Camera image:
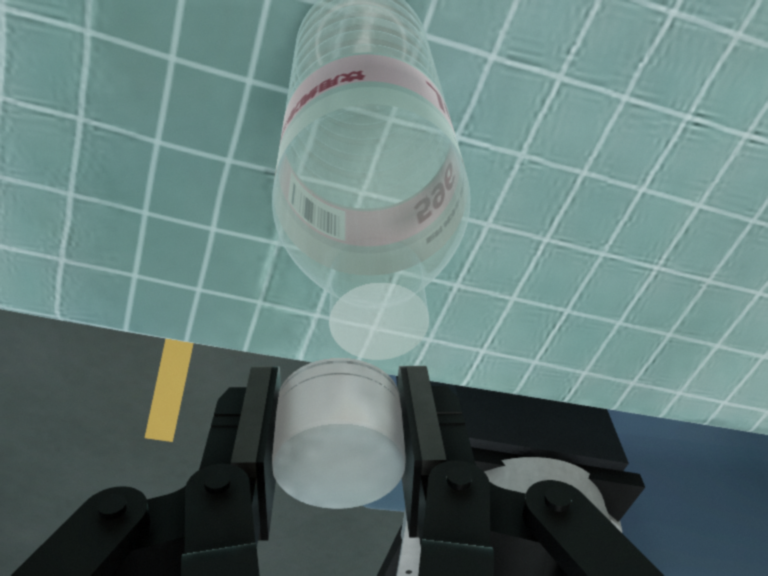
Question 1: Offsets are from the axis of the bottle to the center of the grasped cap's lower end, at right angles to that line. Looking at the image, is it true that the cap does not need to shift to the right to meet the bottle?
No

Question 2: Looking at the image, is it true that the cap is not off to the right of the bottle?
Yes

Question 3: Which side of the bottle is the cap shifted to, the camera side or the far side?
The far side, 11.8 mm.

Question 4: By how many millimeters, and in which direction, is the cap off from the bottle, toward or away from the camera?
11.8 mm away from the camera
